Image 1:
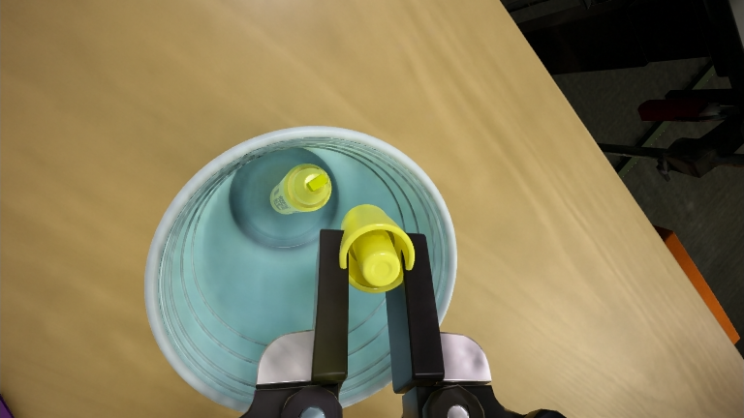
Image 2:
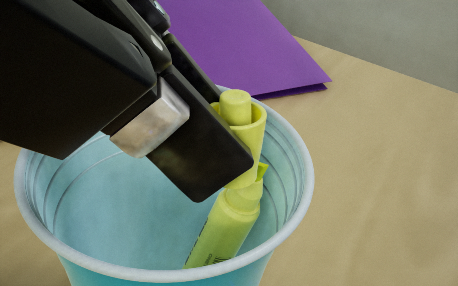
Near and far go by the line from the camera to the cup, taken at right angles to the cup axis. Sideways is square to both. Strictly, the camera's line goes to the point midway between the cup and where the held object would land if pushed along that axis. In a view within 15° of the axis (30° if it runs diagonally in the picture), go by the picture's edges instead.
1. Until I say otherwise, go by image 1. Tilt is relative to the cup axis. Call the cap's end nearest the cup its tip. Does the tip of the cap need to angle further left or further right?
Further left
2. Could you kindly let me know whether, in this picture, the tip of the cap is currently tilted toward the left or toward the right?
The tip is tilted toward the right.
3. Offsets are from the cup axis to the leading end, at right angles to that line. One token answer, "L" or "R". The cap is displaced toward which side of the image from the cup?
R
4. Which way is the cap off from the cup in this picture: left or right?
right
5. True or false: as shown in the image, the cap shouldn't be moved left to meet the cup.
False
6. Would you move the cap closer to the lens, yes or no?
No
